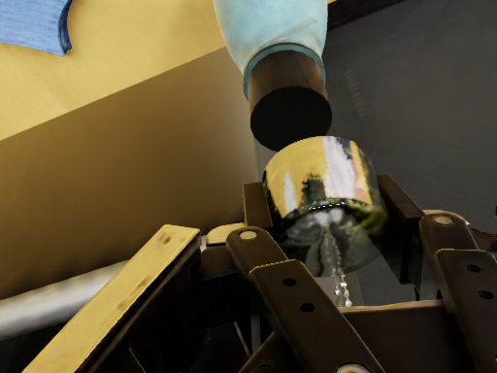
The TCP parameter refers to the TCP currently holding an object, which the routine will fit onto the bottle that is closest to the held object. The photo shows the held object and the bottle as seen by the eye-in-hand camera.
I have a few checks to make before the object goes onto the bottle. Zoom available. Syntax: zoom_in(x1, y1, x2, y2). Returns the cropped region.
zoom_in(190, 40, 440, 290)
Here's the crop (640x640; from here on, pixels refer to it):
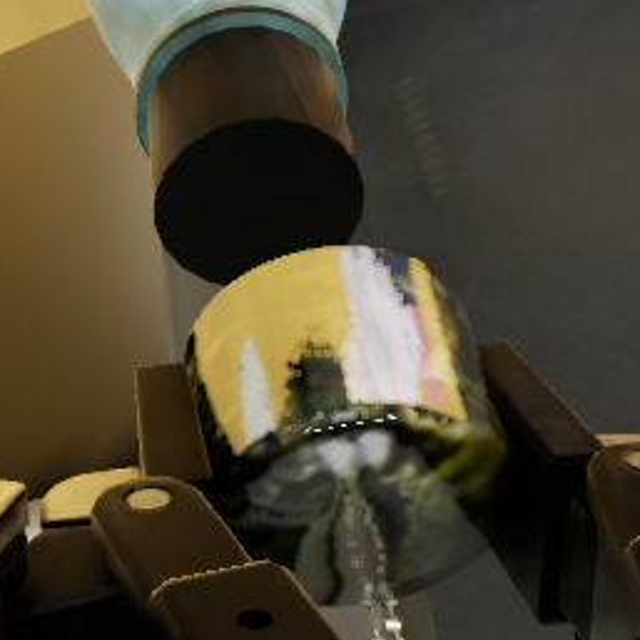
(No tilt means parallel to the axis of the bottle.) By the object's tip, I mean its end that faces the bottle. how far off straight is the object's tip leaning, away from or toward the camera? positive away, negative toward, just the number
-2°
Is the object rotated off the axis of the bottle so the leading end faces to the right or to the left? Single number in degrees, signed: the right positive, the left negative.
1
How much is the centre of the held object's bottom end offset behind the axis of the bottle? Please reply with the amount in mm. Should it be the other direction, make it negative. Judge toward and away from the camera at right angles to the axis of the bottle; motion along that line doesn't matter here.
0
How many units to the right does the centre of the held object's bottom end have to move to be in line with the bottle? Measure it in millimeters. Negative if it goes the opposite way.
-5
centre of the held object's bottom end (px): [325, 351]
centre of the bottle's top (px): [259, 208]
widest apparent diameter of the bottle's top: 213 px
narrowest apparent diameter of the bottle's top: 168 px
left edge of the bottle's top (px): [155, 230]
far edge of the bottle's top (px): [275, 287]
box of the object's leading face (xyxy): [185, 243, 467, 443]
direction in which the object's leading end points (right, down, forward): [-0.04, -0.72, 0.69]
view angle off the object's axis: 46°
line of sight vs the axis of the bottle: 37°
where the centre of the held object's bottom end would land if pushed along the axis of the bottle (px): [292, 200]
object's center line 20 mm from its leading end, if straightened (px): [348, 458]
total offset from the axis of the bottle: 5 mm
